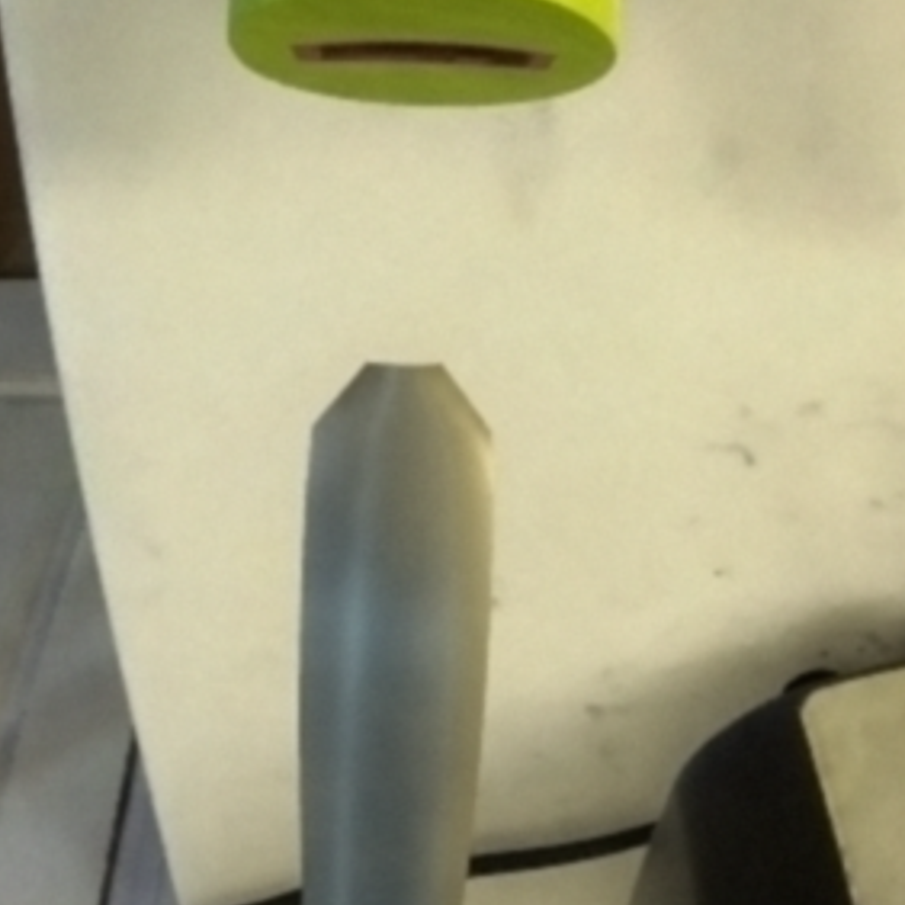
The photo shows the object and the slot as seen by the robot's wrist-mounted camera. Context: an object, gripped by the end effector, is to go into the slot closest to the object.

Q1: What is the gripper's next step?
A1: Shift the object 0.0009 m right and 0.0024 m closer to the camera. Then slide it straight in.
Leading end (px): (404, 362)
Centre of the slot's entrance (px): (423, 52)
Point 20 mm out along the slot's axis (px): (418, 265)
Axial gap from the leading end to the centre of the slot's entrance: 0.0285 m
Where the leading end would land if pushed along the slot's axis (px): (413, 60)
